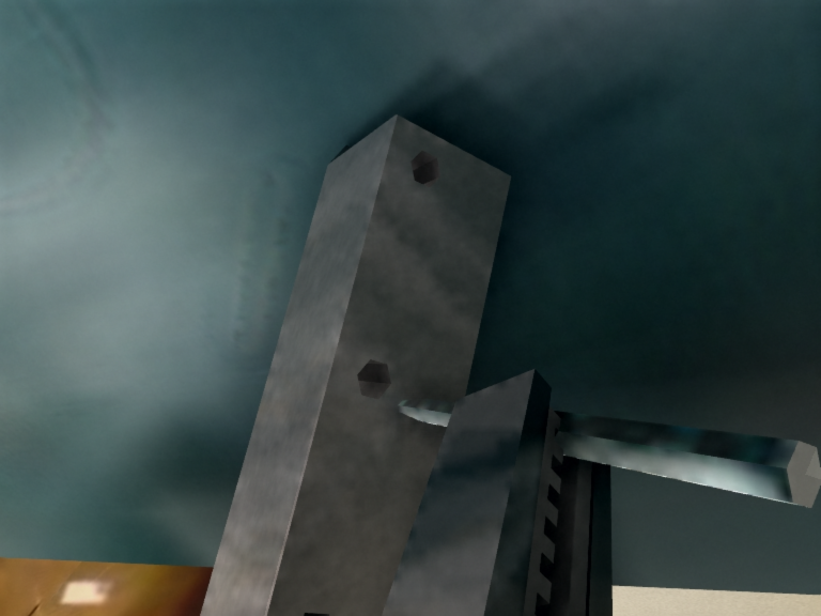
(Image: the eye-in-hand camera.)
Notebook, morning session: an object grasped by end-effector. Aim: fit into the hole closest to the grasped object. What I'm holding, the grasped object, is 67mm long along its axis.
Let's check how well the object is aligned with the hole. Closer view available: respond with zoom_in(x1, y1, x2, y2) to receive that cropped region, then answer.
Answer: zoom_in(340, 330, 480, 470)
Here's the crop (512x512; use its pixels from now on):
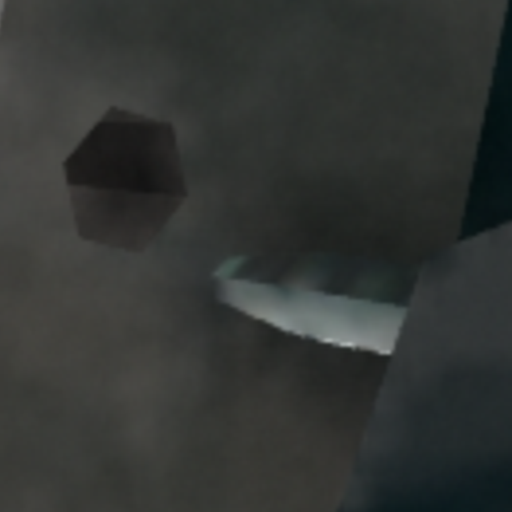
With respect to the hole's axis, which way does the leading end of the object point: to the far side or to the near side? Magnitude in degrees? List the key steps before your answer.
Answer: Leading end at (232, 281)
10 mm back along its center line: (340, 299)
If it were straight, that would be at (340, 299)
The difference has a component of 0.1 px to the far side
At about 18.32 px/mm, that's 0.1 / 18.32 = 0.0 mm
Its rear end leans asin(0.0 / 10) = 0° that way
Answer: 0°
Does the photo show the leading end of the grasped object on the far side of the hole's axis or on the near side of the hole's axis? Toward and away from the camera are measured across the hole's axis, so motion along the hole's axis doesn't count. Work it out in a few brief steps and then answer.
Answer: Leading end at (232, 281), hole at (126, 180)
Gap along the axis ≈ 1.6 mm
Pushed straight in, it lands at (216, 279)
Its miss has a component of 101.9 px to the far side
Scale that way ≈ 17.58 px/mm
Offset = 101.9 / 17.58 = 5.8 mm
Answer: far side
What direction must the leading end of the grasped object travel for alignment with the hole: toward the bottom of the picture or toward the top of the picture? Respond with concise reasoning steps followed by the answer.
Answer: Leading end at (232, 281), hole at (126, 180)
Gap along the axis ≈ 1.6 mm
Pushed straight in, it lands at (216, 279)
Its miss has a component of 86.3 px toward the bottom of the picture
Scale that way ≈ 20.33 px/mm
Offset = 86.3 / 20.33 = 4.2 mm
Answer: up
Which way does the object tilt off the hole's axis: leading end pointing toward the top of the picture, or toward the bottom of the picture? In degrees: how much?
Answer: 0°
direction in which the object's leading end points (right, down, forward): [-0.51, 0.07, 0.86]
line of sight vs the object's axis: 30°
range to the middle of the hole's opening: 10.5 cm
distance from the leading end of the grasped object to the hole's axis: 7.2 mm
